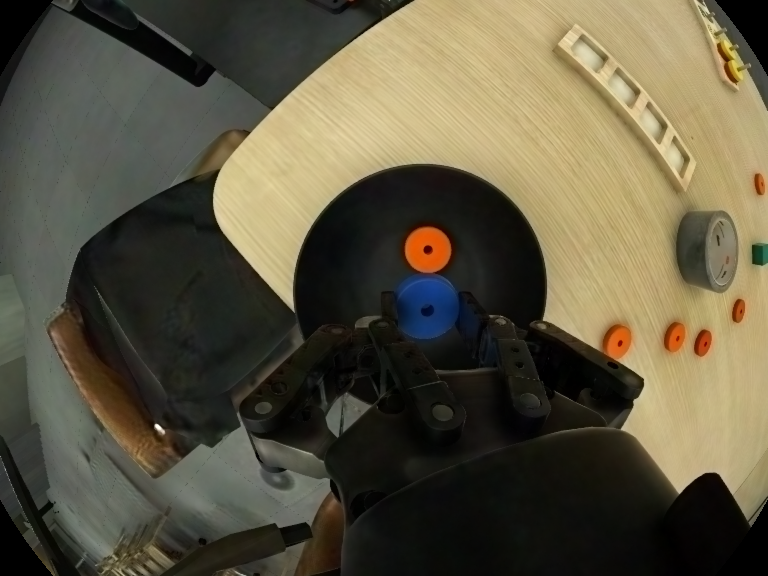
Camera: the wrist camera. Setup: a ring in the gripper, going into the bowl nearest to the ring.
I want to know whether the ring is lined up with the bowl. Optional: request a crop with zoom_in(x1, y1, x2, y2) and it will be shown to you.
zoom_in(200, 30, 610, 440)
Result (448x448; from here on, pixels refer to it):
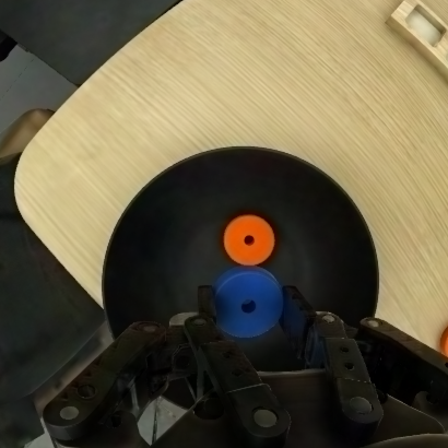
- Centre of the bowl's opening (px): x=244, y=294
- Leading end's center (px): x=245, y=297
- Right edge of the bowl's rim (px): x=376, y=294
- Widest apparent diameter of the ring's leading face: 70 px
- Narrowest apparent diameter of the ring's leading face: 63 px
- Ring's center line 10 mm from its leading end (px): x=248, y=306
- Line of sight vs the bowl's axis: 12.7 deg
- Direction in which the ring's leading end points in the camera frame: [-0.04, -0.37, 0.93]
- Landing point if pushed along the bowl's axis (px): x=243, y=291

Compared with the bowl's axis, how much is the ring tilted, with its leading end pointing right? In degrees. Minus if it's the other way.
-5.0

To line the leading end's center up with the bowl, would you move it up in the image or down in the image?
Down

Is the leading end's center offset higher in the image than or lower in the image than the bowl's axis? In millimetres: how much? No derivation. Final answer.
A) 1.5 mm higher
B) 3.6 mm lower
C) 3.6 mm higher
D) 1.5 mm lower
A

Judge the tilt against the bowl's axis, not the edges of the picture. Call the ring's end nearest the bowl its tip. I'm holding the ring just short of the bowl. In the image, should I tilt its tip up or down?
Down

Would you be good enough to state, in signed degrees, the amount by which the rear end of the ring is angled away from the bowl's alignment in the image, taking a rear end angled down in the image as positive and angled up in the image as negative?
+12.2°
